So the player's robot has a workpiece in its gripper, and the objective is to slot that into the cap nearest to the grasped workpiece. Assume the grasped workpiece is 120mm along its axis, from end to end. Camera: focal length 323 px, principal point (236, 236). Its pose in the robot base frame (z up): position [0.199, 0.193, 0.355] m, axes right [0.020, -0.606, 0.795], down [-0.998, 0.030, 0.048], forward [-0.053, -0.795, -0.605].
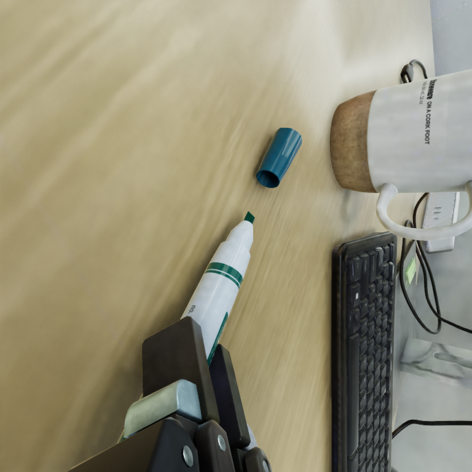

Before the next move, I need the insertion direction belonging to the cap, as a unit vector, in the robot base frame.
[0.76, -0.64, -0.01]

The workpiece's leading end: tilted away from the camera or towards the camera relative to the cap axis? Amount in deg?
5° away

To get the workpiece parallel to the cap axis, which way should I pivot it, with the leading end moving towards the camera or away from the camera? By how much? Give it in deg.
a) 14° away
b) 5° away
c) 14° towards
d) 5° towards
d

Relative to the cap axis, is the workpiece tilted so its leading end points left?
Yes

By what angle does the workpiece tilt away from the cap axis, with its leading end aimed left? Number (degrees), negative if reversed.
2

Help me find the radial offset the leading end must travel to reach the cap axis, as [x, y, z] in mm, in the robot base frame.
[-0.4, -0.4, -0.3]

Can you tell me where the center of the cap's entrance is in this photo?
(267, 179)

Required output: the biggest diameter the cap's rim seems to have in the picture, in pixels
23

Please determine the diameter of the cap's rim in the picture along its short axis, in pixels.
15

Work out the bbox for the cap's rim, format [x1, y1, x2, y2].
[256, 170, 278, 187]

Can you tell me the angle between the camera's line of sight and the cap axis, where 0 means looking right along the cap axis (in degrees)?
50

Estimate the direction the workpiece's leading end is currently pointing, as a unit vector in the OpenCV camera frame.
[0.35, -0.76, 0.55]

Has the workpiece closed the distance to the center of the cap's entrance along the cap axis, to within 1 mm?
No

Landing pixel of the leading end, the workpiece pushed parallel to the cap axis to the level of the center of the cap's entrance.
(267, 178)
